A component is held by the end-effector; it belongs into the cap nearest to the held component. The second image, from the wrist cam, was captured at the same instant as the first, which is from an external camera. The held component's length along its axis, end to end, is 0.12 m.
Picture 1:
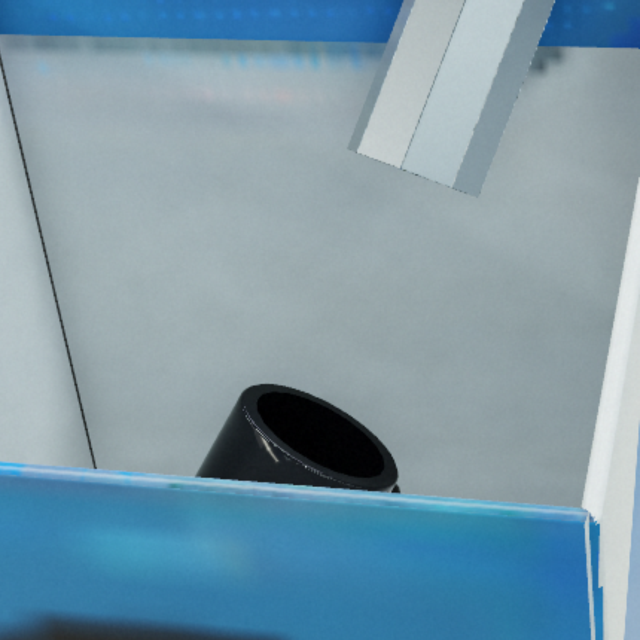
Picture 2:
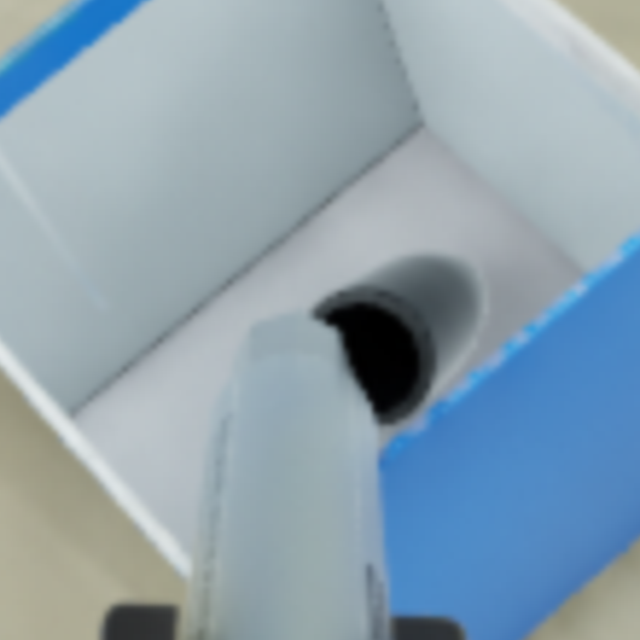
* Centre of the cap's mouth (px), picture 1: (320, 434)
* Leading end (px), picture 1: (412, 173)
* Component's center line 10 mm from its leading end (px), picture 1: (443, 92)
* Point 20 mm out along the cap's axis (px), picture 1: (398, 301)
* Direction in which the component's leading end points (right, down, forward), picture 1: [-0.35, 0.93, 0.13]
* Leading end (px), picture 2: (292, 367)
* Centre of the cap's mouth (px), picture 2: (363, 359)
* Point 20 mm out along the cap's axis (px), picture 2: (322, 391)
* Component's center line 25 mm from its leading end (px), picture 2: (289, 432)
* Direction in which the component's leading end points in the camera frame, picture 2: [-0.05, -0.34, 0.94]
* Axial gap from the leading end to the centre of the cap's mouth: 36.0 mm
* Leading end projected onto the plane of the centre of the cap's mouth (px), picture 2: (370, 312)
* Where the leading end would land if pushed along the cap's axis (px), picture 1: (270, 421)

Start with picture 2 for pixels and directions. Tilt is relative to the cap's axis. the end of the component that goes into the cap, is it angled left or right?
left

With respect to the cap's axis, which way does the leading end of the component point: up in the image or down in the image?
Up

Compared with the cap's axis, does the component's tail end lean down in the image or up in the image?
Down

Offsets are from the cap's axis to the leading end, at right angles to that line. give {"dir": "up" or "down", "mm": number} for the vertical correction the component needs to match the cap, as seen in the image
{"dir": "down", "mm": 7.5}

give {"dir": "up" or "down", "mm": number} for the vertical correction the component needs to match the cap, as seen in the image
{"dir": "down", "mm": 7.5}
